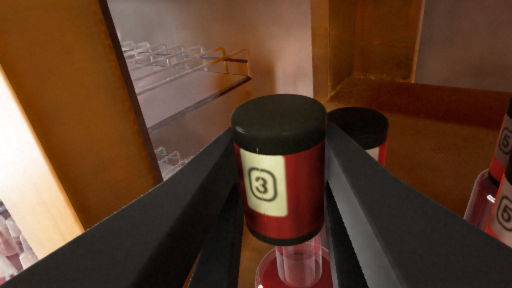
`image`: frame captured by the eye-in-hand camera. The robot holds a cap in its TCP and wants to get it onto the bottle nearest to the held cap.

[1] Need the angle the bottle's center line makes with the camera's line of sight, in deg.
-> 43°

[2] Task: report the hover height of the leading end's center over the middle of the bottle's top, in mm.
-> 8.7 mm

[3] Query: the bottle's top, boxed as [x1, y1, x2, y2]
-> [275, 225, 321, 261]

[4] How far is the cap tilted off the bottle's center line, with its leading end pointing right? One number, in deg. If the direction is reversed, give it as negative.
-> -1

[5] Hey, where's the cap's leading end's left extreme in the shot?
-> (245, 217)

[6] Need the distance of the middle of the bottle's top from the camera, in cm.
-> 9.8 cm

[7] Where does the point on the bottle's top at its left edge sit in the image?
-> (274, 243)

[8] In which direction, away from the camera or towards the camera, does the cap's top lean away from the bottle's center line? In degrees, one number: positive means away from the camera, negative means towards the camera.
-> 1

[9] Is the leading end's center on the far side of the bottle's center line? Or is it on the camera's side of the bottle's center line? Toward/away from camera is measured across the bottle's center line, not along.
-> Far side

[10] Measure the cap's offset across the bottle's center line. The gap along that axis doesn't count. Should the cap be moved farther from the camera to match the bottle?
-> No

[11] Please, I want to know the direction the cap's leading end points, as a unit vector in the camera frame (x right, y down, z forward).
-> [0.09, 0.87, 0.49]

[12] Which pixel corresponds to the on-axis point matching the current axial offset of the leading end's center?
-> (296, 219)

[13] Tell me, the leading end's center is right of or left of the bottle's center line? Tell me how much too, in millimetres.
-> Left, 3.2 mm

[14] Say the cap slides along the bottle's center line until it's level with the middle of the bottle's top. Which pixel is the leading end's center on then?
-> (286, 238)

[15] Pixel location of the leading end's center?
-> (284, 216)

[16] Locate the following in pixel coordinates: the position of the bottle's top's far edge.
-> (296, 225)
